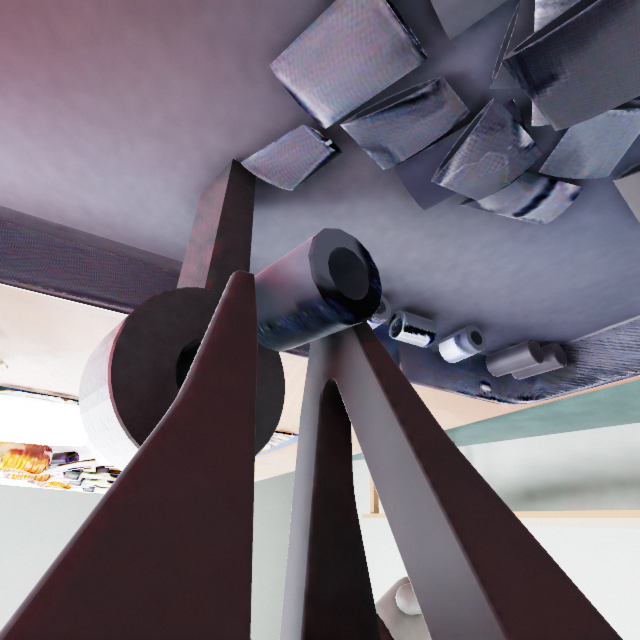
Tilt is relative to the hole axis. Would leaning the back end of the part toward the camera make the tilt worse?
Yes

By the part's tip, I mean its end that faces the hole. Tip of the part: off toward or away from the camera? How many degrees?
Away, 4°

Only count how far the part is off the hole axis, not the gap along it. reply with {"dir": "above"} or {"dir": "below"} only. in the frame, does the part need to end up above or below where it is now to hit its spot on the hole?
{"dir": "below"}
